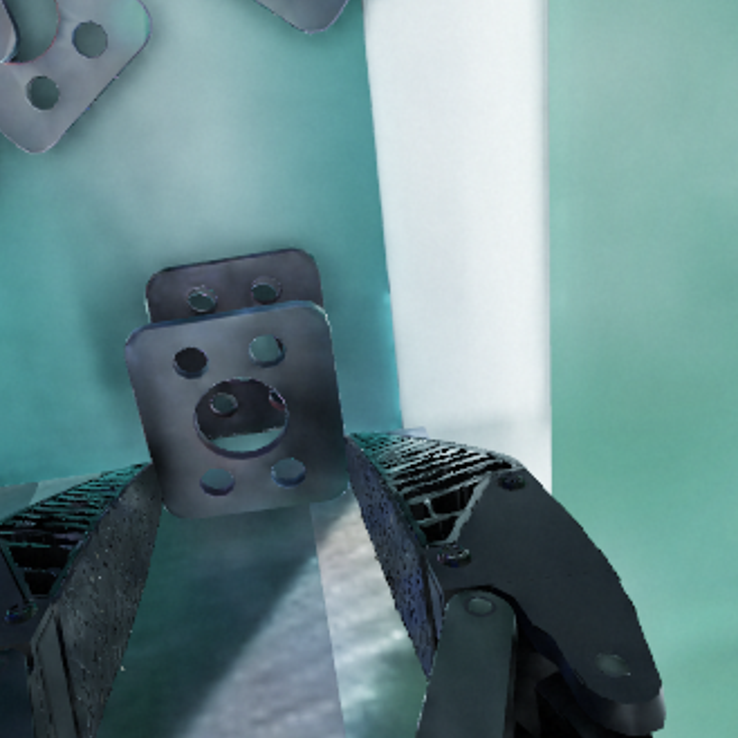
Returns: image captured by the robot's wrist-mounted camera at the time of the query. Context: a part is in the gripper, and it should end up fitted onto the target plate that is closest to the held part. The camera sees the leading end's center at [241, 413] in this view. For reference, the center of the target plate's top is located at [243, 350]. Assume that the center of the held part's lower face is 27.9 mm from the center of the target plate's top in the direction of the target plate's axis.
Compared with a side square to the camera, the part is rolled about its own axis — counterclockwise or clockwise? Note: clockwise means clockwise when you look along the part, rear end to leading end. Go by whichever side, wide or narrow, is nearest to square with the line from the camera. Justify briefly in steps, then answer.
Across its leading end, its midline runs from [145, 427] to [339, 399]
Square to the camera, that would run from [142, 415] to [340, 411]
So it's rolled about 9° counterclockwise
So: counterclockwise
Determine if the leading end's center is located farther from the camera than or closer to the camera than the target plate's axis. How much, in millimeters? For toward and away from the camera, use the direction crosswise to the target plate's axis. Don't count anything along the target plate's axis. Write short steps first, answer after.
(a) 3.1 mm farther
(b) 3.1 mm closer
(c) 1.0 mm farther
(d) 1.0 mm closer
Leading end at [241, 413], target plate at [243, 350]
Gap along the axis ≈ 27.9 mm
Pushed straight on, it lands at [240, 359]
Its miss has a component of 9.0 px farther from the camera
Scale that way ≈ 2.91 px/mm
Offset = 9.0 / 2.91 = 3.1 mm
So: a
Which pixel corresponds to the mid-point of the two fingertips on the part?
[251, 459]
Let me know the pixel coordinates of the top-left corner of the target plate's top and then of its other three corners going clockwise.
[138, 274], [316, 245], [341, 421], [179, 443]
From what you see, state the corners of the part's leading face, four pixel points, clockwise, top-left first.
[119, 328], [325, 295], [352, 491], [168, 516]
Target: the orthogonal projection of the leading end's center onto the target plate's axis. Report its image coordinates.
[245, 403]
